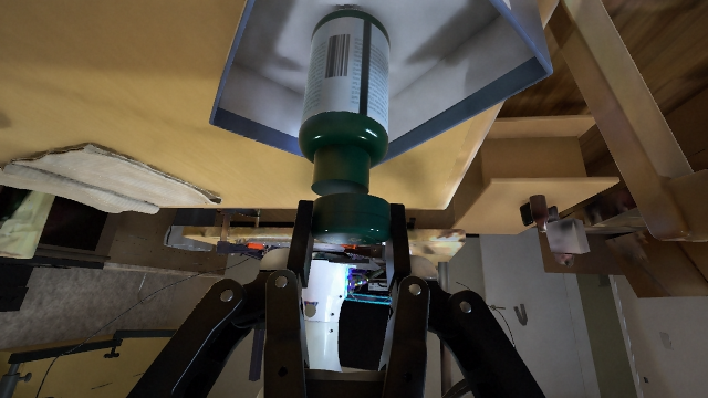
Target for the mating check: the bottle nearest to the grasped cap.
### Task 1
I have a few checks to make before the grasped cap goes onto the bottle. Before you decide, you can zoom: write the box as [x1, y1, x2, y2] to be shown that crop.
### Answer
[250, 120, 420, 290]
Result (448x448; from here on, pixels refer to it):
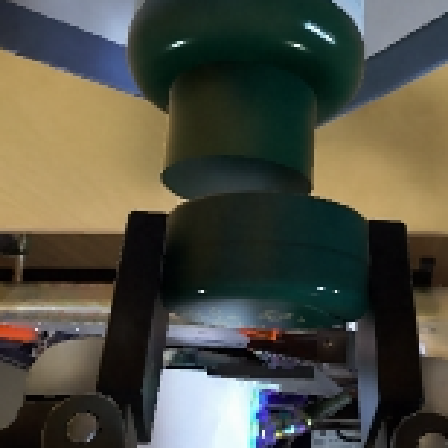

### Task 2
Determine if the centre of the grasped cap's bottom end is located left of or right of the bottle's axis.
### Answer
right

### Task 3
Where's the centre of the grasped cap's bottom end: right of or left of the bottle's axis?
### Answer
right

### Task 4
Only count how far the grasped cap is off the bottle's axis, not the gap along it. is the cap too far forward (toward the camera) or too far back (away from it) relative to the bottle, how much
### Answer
too far forward, 3 mm

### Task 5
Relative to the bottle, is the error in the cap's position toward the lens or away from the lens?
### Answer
Toward the lens

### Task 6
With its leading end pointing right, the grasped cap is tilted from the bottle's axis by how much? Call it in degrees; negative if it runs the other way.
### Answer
-1
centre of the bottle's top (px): (236, 185)
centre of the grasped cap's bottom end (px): (267, 223)
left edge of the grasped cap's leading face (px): (166, 218)
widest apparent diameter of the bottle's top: 153 px
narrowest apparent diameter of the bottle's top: 54 px
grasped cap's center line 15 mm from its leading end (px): (264, 299)
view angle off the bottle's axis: 70°
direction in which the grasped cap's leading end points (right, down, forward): [0.03, -0.95, 0.31]
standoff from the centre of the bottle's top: 9 mm
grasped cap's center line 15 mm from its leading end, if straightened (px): (263, 299)
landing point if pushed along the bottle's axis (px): (270, 182)
